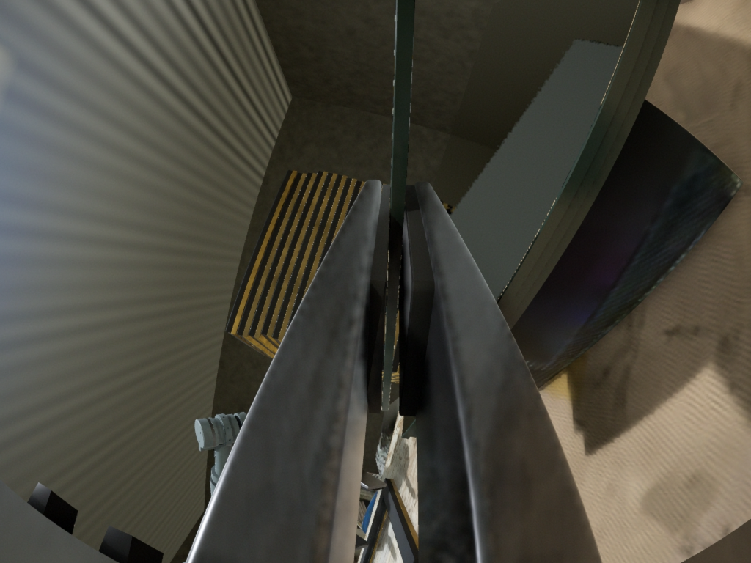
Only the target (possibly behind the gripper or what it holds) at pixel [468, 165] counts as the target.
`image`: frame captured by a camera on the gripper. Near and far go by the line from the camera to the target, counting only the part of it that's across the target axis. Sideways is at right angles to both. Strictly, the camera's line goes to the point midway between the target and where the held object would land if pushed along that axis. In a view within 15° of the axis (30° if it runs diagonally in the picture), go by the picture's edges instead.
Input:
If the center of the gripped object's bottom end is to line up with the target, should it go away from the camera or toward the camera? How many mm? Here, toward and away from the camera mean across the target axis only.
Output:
Toward, 7 mm

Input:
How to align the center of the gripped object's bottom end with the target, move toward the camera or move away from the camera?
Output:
Toward

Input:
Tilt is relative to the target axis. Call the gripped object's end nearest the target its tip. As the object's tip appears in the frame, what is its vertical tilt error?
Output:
Tip tilted up

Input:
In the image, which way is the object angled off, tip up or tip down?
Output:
Tip up

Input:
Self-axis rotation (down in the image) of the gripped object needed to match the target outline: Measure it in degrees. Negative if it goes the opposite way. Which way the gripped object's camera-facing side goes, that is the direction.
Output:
-4

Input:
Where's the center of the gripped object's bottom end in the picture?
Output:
[399, 145]

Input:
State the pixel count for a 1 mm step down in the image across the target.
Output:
2.4

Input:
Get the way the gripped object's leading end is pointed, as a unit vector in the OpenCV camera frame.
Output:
[1.00, 0.04, -0.04]

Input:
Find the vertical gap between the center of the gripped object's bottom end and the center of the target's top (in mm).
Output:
30 mm

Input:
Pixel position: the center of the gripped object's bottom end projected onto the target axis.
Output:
[399, 145]

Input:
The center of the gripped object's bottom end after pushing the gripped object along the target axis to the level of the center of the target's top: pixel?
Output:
[464, 165]

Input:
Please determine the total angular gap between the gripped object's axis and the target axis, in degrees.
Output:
13°
